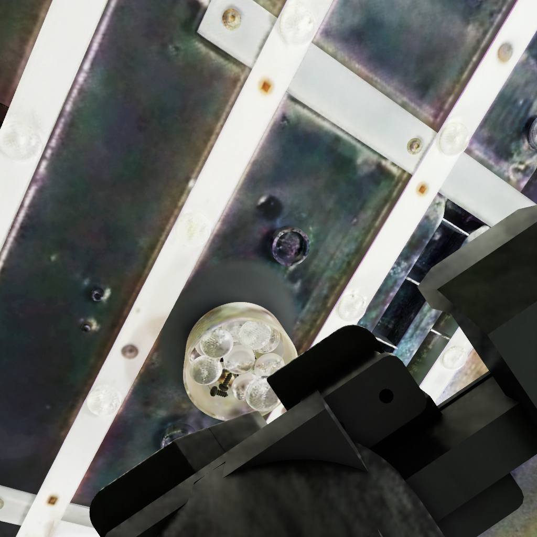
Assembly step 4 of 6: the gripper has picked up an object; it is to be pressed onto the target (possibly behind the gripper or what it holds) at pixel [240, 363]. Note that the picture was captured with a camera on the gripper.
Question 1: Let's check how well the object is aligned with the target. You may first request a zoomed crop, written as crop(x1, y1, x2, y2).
crop(210, 330, 320, 440)
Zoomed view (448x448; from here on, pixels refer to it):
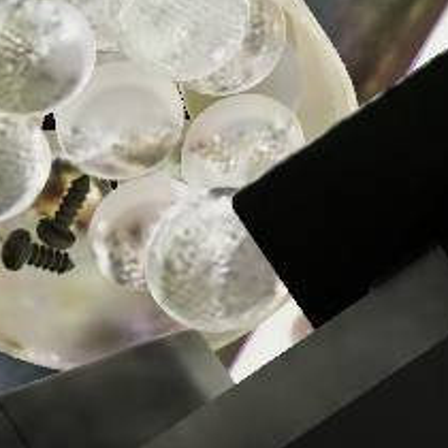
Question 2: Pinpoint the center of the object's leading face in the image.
[220, 254]
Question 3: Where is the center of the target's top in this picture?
[124, 134]
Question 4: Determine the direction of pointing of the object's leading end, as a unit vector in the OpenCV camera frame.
[-0.14, -0.20, 0.97]
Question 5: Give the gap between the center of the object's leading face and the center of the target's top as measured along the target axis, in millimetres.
31.7
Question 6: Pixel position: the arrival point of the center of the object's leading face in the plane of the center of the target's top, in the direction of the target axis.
[173, 102]
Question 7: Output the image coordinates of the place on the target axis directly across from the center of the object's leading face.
[161, 292]
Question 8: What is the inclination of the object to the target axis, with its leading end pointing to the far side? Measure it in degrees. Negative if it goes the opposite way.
5.7
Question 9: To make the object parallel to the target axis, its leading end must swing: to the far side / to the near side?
near side
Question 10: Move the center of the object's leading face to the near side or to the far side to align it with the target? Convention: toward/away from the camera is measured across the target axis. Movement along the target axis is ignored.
far side
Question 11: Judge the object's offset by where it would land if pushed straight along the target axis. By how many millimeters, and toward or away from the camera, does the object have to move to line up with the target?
2.3 mm away from the camera.
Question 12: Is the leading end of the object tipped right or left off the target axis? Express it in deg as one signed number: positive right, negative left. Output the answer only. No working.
1.3
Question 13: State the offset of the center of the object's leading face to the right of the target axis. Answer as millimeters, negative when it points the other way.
6.7
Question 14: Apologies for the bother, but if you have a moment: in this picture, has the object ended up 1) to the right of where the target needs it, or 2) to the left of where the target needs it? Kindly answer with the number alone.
1
